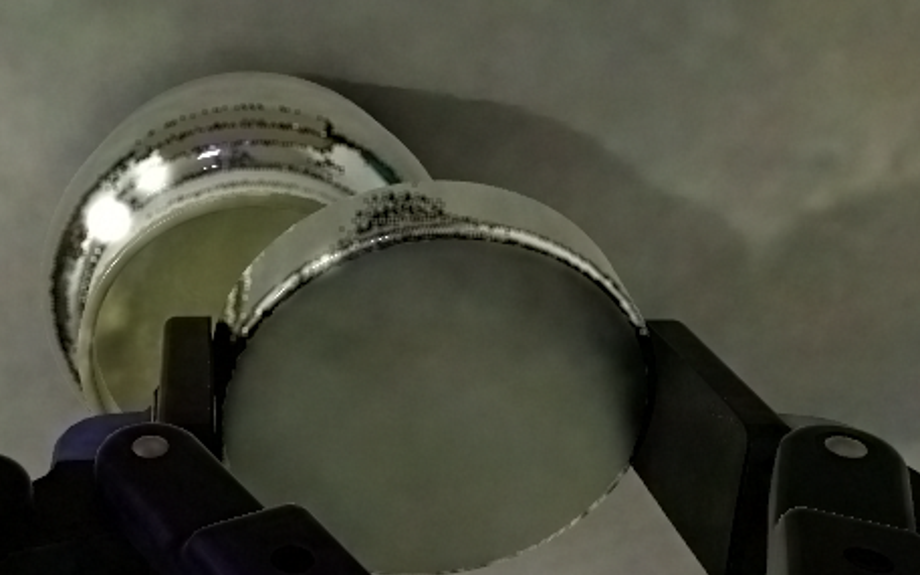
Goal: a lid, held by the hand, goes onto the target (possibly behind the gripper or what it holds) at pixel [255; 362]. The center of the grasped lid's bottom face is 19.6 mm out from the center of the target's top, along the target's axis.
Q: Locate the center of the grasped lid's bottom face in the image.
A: (418,365)
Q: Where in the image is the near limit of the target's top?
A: (218,196)
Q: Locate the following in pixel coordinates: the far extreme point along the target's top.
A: (289,508)
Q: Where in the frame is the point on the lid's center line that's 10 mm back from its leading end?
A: (429,407)
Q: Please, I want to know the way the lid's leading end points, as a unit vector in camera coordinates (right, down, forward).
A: [-0.02, -0.50, 0.87]
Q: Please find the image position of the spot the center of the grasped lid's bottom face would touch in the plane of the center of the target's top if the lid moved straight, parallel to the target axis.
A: (398,308)
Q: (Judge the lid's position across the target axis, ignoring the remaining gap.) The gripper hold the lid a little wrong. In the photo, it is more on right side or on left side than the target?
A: Right side
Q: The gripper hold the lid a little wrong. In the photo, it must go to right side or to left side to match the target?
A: Left side
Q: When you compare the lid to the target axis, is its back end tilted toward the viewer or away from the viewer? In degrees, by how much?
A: 7 degrees away
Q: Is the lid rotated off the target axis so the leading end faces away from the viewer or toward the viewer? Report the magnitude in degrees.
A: 7 degrees toward
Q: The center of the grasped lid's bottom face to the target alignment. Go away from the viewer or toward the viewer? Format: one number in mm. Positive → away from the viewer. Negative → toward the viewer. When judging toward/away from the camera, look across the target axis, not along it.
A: 4.9
